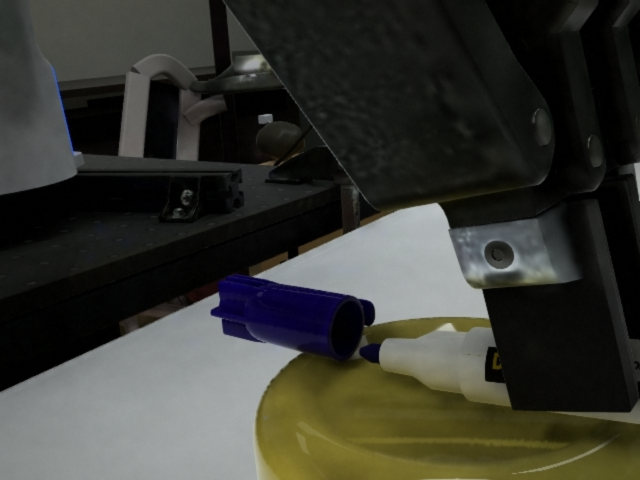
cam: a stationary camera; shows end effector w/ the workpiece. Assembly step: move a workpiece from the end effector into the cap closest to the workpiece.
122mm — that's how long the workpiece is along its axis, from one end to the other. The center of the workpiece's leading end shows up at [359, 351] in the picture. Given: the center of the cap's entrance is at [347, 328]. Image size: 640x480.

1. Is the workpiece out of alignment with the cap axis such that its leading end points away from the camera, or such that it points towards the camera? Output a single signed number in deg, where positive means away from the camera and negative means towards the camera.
+3
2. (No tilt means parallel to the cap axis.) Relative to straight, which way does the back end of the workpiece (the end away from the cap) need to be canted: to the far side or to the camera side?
Far side
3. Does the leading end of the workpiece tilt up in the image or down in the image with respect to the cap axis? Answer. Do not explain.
Down
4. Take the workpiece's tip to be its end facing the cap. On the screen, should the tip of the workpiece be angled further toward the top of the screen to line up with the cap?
Yes
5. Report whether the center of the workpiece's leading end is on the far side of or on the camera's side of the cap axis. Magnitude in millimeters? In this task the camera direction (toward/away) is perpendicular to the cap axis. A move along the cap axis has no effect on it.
Camera's side, 3 mm
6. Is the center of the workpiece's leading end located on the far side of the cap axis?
No
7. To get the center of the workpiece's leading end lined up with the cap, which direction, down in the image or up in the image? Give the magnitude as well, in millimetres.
Up, 5 mm
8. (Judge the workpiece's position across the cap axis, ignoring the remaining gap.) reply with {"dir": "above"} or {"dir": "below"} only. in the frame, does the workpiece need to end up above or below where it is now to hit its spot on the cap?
{"dir": "above"}
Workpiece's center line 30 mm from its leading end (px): [481, 364]
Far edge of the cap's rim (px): [361, 332]
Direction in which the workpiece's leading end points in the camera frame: [-0.79, 0.00, 0.61]
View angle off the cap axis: 58 deg
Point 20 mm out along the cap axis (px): [422, 344]
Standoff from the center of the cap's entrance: 7 mm
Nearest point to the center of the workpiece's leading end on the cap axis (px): [371, 333]
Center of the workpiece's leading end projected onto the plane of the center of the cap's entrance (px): [335, 345]
